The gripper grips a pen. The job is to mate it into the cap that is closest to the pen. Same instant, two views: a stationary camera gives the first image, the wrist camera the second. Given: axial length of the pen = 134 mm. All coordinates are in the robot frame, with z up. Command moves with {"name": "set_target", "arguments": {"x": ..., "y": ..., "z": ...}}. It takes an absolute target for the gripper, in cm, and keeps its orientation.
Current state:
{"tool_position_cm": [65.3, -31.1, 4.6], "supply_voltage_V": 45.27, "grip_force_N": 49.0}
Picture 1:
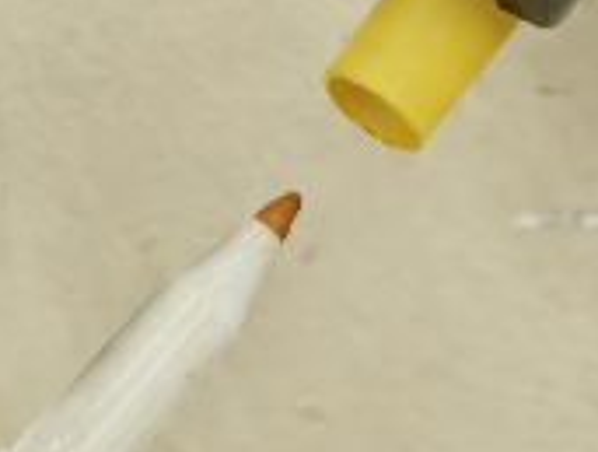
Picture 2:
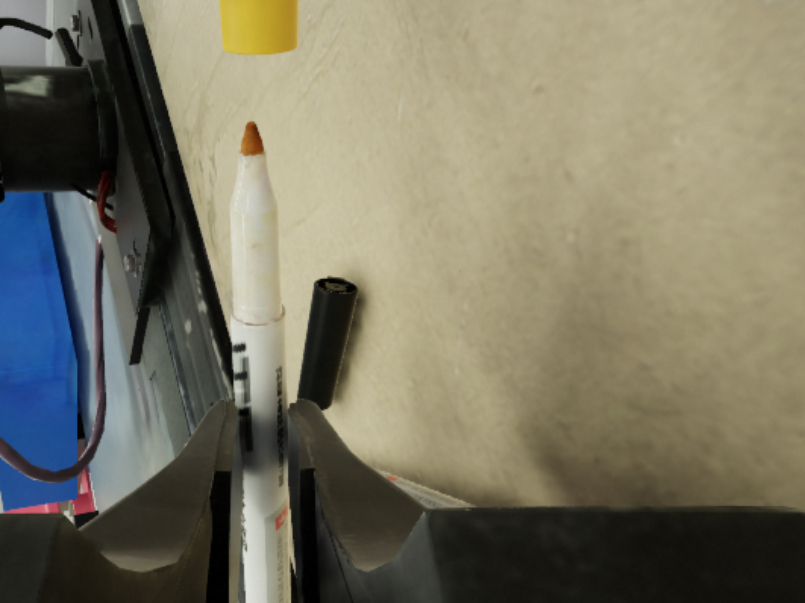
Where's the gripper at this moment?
[65.3, -31.1, 4.6]
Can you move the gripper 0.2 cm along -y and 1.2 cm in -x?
{"name": "set_target", "arguments": {"x": 64.1, "y": -31.3, "z": 4.6}}
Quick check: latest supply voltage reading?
45.27 V
